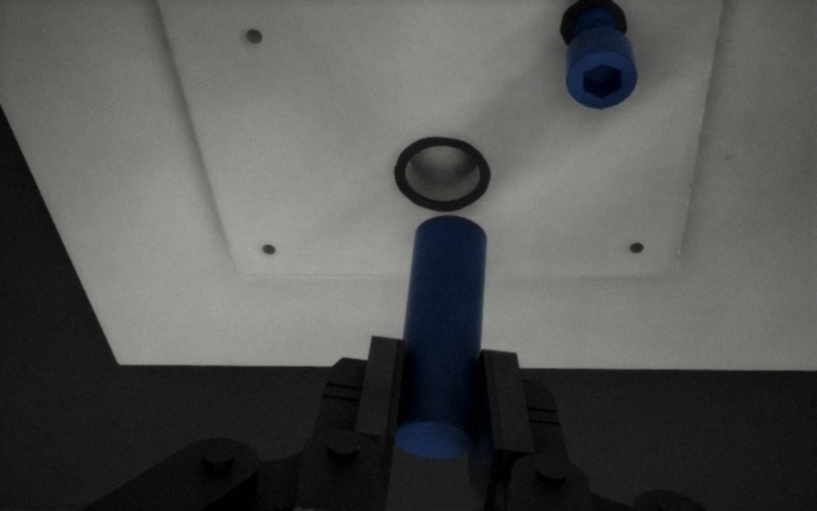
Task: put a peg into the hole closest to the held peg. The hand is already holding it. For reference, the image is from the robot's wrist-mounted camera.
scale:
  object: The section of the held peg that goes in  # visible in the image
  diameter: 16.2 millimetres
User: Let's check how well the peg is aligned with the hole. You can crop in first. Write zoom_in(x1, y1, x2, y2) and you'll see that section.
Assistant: zoom_in(300, 101, 710, 511)
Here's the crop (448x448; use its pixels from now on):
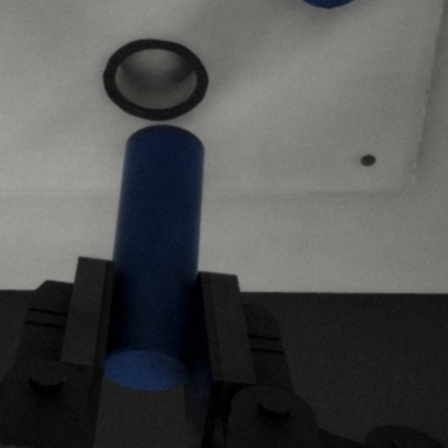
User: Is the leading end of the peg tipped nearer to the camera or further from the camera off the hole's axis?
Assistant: Nearer
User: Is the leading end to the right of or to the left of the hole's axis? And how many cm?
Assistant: Right, 0.28 cm
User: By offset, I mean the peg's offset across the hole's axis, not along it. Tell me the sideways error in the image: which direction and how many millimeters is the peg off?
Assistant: Right, 2.8 mm
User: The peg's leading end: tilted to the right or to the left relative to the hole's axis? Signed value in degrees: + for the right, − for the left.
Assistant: 1
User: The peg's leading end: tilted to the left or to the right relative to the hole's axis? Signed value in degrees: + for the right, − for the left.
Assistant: 1
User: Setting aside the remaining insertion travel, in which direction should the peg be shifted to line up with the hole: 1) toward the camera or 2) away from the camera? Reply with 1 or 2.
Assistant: 1
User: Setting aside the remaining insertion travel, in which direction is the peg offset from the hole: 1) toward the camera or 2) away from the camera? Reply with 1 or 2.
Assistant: 2
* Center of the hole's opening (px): (155, 81)
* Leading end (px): (165, 148)
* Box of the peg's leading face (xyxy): [125, 123, 204, 173]
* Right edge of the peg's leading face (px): (204, 152)
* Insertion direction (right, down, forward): [0.07, -0.70, 0.71]
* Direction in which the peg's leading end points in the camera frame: [0.09, -0.79, 0.61]
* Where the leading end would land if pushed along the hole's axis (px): (167, 102)
